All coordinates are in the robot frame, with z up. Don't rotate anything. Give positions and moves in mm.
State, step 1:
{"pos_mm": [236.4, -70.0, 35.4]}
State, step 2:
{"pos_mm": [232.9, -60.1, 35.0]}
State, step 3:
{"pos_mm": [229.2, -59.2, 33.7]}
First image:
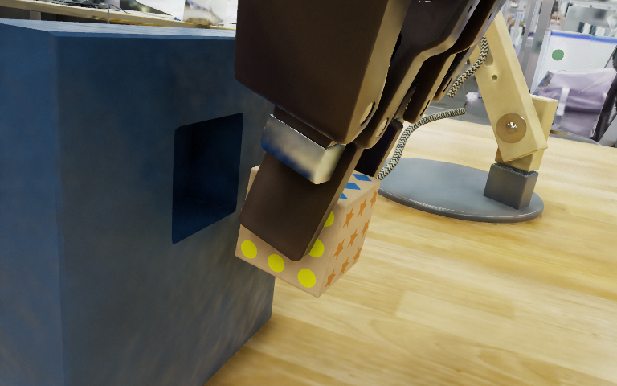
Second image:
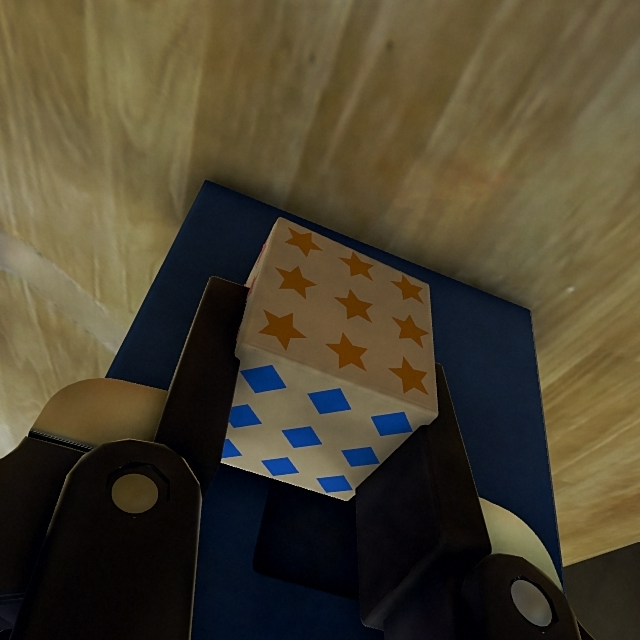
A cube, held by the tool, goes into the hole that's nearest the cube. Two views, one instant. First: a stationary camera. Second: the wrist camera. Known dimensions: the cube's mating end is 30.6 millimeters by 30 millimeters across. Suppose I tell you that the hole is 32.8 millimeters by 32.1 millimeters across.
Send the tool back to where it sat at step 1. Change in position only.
[7.2, -10.8, 1.7]
